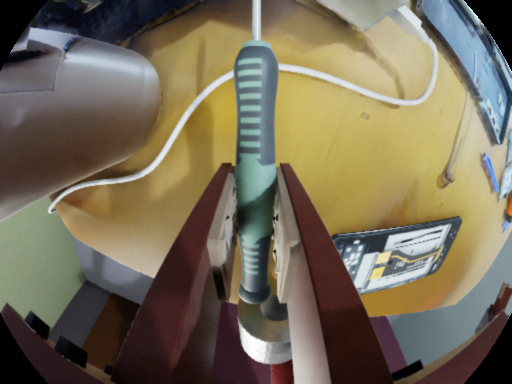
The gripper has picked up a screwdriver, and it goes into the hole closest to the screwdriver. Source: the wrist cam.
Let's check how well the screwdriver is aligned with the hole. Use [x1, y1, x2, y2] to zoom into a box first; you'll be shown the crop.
[160, 180, 330, 350]
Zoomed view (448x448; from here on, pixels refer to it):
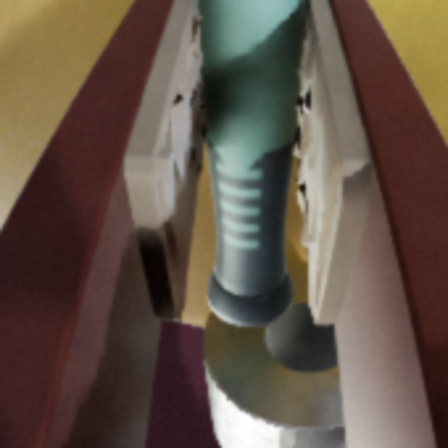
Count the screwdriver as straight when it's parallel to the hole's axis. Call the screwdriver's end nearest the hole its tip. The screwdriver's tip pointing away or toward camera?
toward
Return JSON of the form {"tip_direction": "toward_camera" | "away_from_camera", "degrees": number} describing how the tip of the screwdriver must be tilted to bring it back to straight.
{"tip_direction": "away_from_camera", "degrees": 3}
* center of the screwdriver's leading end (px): [250, 301]
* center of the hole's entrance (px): [309, 336]
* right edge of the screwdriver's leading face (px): [289, 303]
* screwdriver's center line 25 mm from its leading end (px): [251, 193]
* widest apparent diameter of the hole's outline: 88 px
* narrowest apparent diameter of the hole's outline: 70 px
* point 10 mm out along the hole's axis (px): [314, 306]
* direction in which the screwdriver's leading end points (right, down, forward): [-0.01, 0.94, 0.35]
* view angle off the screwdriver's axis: 39 deg
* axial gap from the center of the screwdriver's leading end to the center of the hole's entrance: 9 mm
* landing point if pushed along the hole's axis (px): [250, 329]
